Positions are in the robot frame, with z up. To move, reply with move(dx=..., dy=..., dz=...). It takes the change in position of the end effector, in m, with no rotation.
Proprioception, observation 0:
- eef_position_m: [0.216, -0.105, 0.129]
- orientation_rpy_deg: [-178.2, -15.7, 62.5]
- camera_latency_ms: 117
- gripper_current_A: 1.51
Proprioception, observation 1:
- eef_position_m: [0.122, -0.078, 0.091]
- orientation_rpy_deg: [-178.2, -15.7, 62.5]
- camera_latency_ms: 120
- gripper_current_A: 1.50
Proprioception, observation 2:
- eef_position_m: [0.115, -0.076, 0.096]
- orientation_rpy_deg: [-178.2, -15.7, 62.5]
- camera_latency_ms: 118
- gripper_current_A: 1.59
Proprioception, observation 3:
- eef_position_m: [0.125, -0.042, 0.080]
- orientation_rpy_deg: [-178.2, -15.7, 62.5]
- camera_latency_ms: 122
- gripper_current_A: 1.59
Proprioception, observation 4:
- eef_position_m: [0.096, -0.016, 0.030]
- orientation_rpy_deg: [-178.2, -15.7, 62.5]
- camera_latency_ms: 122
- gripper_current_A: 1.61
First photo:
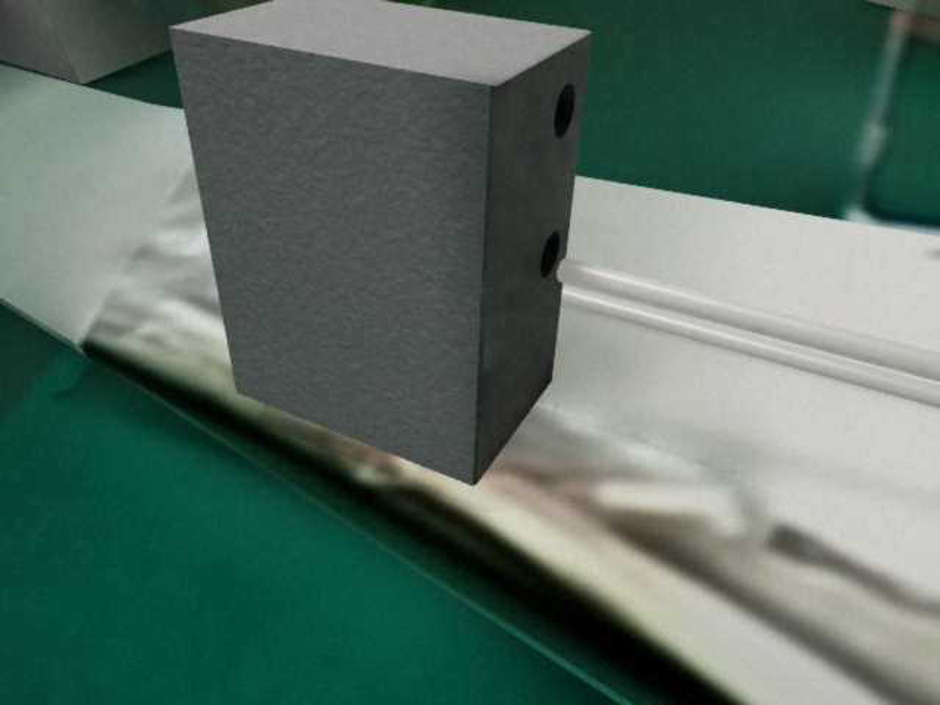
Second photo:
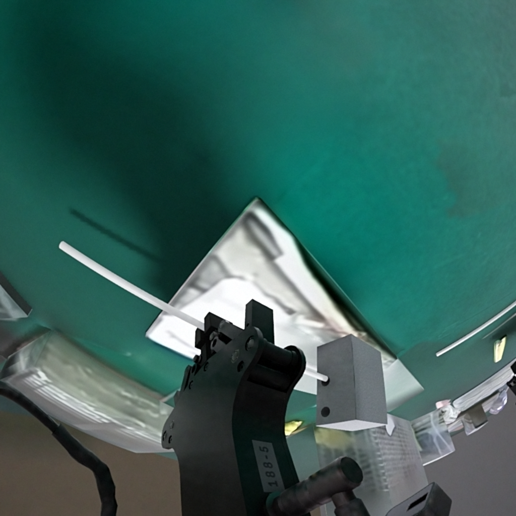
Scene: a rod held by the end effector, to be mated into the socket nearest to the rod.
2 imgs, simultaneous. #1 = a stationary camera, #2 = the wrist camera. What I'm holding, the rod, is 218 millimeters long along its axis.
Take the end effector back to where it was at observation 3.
move(dx=0.029, dy=-0.026, dz=0.050)
